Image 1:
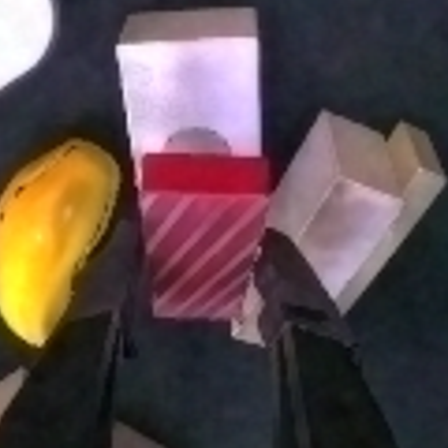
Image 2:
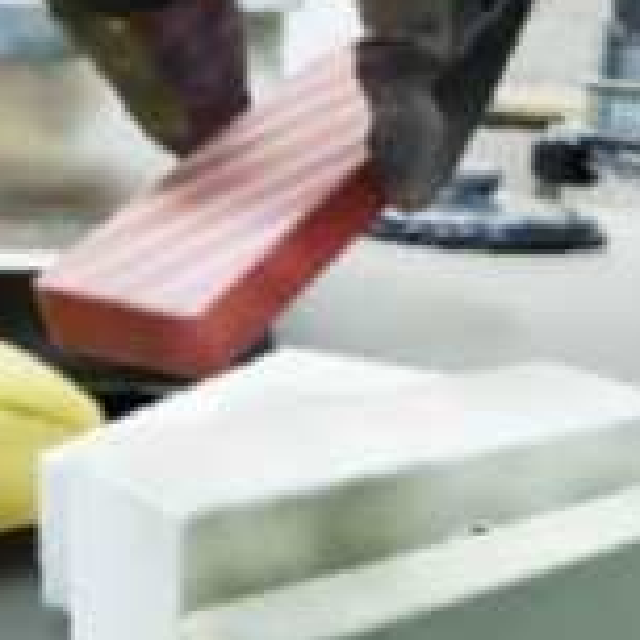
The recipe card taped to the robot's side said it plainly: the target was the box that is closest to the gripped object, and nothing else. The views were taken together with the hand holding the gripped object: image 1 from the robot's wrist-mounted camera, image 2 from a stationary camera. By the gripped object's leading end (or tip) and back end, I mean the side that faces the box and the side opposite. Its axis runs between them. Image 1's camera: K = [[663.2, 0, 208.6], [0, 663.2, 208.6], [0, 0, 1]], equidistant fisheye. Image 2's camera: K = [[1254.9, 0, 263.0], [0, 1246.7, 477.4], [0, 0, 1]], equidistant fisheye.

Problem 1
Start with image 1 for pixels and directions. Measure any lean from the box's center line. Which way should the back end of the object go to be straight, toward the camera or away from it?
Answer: Toward the camera, by 24°.
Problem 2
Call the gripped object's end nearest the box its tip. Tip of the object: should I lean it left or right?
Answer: Right.
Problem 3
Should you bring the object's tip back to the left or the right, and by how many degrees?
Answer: The right, 2°
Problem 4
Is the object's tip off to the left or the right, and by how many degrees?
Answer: The left, 2°
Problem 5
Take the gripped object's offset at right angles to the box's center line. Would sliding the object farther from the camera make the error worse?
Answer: Yes
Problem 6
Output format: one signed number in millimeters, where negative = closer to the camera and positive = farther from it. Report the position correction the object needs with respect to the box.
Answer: -2.5
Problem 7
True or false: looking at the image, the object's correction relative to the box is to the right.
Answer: False
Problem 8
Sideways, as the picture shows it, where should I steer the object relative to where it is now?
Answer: Further left
